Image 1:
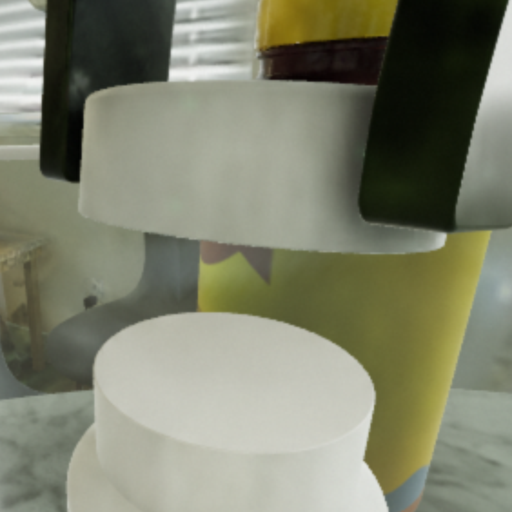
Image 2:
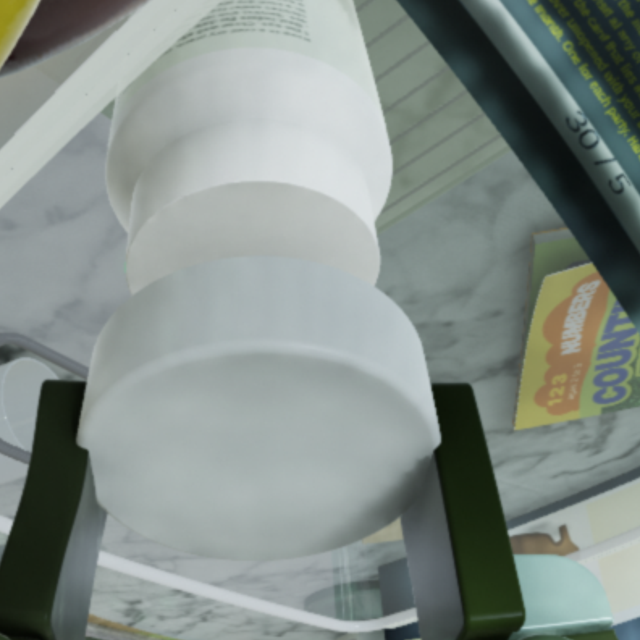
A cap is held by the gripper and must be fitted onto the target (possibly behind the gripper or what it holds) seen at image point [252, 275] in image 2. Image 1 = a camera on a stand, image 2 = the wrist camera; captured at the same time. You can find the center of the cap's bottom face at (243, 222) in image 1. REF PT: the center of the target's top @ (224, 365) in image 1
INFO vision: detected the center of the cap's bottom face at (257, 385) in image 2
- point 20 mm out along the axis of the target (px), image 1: (233, 241)
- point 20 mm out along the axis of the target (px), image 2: (256, 380)
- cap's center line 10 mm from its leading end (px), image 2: (258, 441)
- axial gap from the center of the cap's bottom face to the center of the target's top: 22 mm
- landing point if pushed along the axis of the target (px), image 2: (253, 266)
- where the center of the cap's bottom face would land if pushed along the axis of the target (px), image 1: (233, 360)

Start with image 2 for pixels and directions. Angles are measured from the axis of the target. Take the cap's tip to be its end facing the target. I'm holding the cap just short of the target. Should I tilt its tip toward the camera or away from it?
Toward the camera.

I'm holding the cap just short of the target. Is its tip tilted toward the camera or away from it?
Away from the camera.

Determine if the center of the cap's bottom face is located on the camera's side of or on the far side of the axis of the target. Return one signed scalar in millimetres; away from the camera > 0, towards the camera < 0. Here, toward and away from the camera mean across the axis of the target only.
-2

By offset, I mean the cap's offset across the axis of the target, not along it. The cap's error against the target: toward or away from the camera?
Toward

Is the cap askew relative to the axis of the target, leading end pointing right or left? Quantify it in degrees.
1 degree right

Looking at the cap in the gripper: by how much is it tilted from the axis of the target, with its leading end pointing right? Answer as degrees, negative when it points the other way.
1
